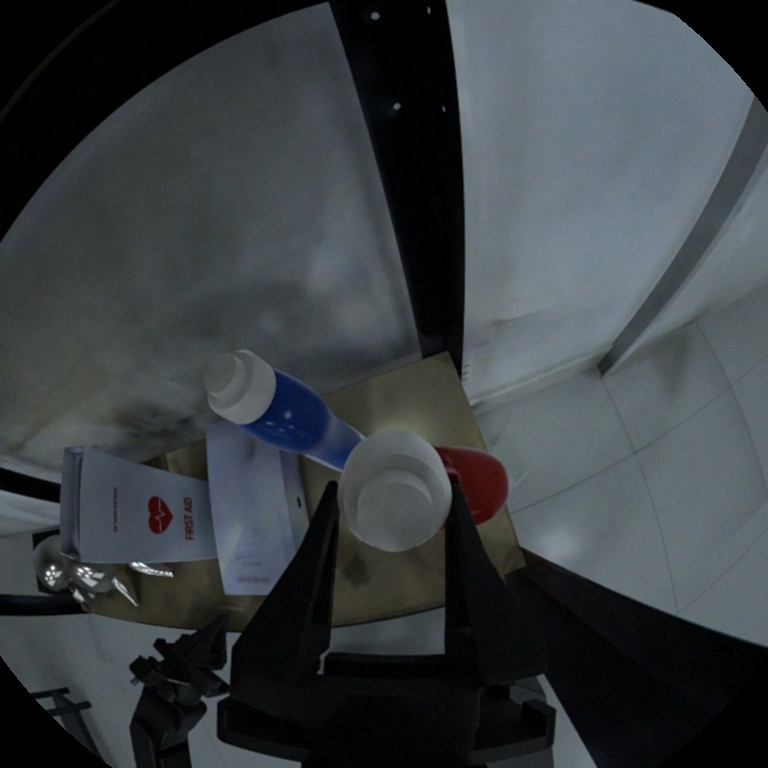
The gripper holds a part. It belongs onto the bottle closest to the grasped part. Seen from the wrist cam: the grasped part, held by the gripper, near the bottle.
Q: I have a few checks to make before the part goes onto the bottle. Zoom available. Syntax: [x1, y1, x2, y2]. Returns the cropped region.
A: [290, 340, 530, 580]
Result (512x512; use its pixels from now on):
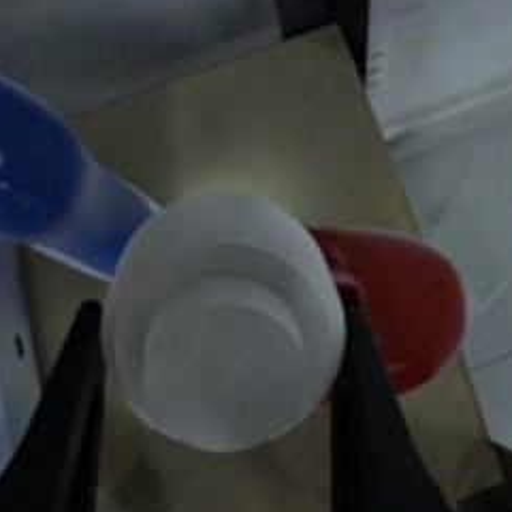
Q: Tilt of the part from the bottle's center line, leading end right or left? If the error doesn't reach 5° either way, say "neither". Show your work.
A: Leading end at [221, 304]
30 mm back along its center line: [223, 372]
If it were straight, that would be at [190, 290]
The difference has a component of 28.0 px right
At about 6.11 px/mm, that's 28.0 / 6.11 = 4.6 mm
Its rear end leans asin(4.6 / 30) = 9° that way, so its leading end points left
Final answer: left
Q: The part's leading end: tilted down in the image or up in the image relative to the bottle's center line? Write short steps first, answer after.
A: Leading end at [221, 304]
30 mm back along its center line: [223, 372]
If it were straight, that would be at [190, 290]
The difference has a component of 82.1 px down in the image
At about 6.09 px/mm, that's 82.1 / 6.09 = 13.5 mm
Its rear end leans asin(13.5 / 30) = 27° that way, so its leading end points up in the image
Final answer: up
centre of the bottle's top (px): [280, 309]
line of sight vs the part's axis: 22°
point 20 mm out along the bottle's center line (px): [271, 302]
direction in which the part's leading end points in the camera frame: [0.02, -0.08, 1.00]
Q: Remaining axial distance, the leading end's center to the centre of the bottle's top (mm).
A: Can't tell exactly when looking along the axis: roughly 13 to 29 mm. A side view would settle it.
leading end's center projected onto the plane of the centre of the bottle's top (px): [233, 309]
